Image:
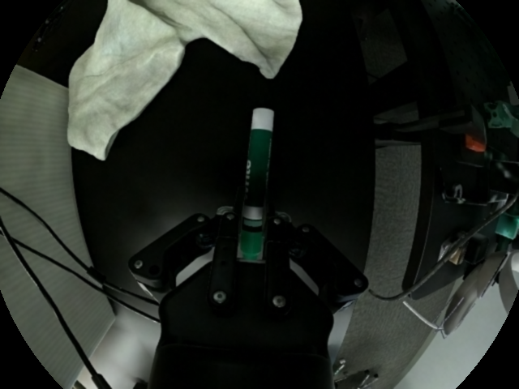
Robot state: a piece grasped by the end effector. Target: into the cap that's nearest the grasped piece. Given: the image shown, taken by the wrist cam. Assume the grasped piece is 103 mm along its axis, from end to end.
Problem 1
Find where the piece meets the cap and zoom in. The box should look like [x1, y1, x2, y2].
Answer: [210, 150, 310, 250]
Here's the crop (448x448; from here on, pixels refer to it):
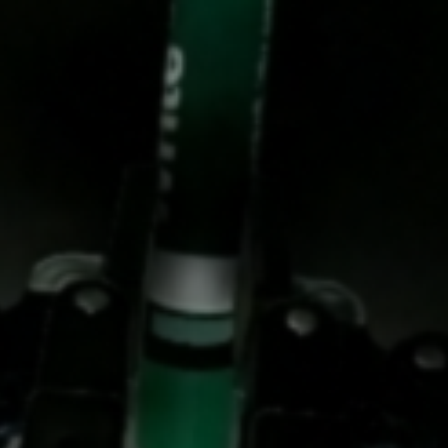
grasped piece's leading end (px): (189, 349)
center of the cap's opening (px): (190, 353)
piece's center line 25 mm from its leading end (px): (201, 226)
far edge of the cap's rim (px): (191, 340)
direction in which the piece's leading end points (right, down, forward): [-0.10, 0.98, 0.14]
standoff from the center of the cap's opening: 1.2 mm
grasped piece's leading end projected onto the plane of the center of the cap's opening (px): (189, 354)
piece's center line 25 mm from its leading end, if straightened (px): (200, 225)
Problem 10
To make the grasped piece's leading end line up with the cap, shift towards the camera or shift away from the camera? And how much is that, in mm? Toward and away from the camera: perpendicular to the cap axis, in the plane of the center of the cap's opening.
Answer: Can't tell exactly from this view: probably between 6.0 mm towards and 4.0 mm away. A closer look or another angle would help.
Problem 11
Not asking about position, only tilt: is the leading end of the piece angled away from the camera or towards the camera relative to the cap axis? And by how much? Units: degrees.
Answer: 0 deg
